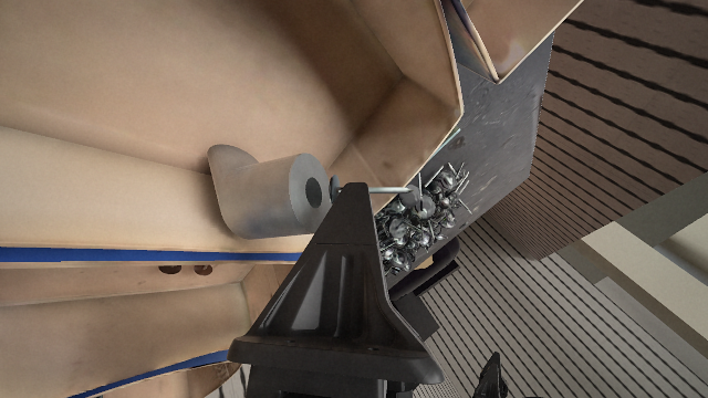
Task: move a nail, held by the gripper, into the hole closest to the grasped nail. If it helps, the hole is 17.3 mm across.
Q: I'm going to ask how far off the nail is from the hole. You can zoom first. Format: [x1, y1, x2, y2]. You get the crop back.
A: [240, 110, 420, 290]
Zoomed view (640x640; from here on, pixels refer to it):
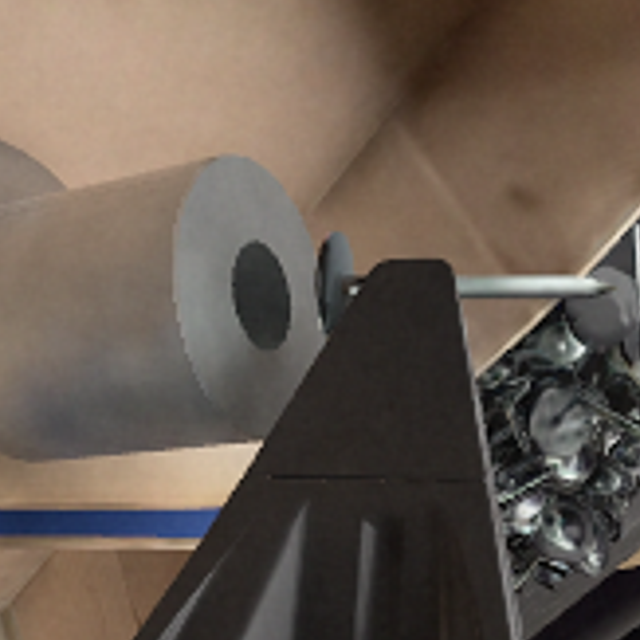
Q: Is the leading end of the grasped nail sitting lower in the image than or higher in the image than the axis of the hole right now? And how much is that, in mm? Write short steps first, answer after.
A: Leading end at (327, 287), hole at (263, 296)
Gap along the axis ≈ 12.5 mm
Pushed straight in, it lands at (251, 299)
Its miss has a component of 1.0 px down in the image
Scale that way ≈ 6.64 px/mm
Offset = 1.0 / 6.64 = 0.2 mm
So: lower, 0.2 mm
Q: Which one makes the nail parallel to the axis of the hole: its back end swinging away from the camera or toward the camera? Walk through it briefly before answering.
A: If it were straight, the nail would be seen about 65° from end-on
It's seen about 73° from end-on
Its back end leans 73 - 65 = 8° away from the camera, so its leading end points toward the camera
So: toward
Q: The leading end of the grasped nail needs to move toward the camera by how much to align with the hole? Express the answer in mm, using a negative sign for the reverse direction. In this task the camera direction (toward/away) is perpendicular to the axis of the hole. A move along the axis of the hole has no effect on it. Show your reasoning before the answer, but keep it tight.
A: Leading end at (327, 287), hole at (263, 296)
Gap along the axis ≈ 12.5 mm
Pushed straight in, it lands at (251, 299)
Its miss has a component of 12.1 px toward the camera
Scale that way ≈ 3.32 px/mm
Offset = 12.1 / 3.32 = 3.6 mm
So: -3.6
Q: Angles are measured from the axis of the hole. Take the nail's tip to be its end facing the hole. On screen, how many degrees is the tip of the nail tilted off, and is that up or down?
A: 9°, up
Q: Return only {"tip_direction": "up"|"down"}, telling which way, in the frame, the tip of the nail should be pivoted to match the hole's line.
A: {"tip_direction": "down"}
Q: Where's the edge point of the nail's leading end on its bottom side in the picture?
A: (328, 343)
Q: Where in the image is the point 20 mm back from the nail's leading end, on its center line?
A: (465, 287)
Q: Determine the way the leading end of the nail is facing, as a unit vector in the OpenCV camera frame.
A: [-0.98, -0.01, 0.20]
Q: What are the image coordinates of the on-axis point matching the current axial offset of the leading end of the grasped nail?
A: (337, 284)
